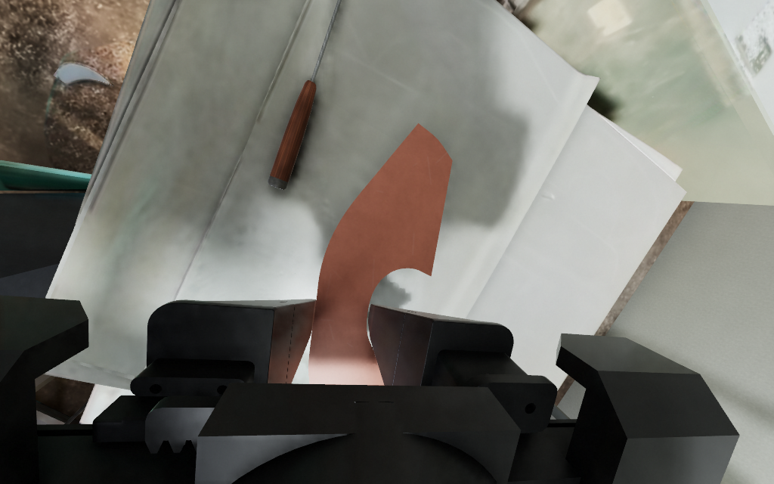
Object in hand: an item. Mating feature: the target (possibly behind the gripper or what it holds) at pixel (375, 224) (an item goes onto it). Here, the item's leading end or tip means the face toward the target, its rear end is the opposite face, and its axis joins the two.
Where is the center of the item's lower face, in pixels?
(377, 285)

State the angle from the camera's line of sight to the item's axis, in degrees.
15

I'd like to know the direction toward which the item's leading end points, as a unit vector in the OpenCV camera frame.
[-0.19, -0.05, 0.98]

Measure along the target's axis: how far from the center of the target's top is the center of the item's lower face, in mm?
Hard to tell when looking along the axis: roughly 45 to 65 mm. A side view would settle it.

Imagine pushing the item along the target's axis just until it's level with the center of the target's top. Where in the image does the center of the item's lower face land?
(368, 261)

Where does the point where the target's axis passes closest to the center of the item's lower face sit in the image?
(388, 236)

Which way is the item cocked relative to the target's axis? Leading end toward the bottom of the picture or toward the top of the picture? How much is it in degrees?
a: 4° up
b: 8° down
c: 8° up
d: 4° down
b

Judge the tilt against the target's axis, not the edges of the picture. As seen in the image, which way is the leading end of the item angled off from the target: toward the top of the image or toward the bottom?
bottom

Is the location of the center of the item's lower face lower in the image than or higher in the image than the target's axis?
lower

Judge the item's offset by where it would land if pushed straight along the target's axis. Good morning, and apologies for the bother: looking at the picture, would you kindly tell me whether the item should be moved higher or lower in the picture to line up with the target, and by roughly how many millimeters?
Higher, by 27.9 mm

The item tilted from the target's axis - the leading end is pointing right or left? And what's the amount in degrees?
1° left
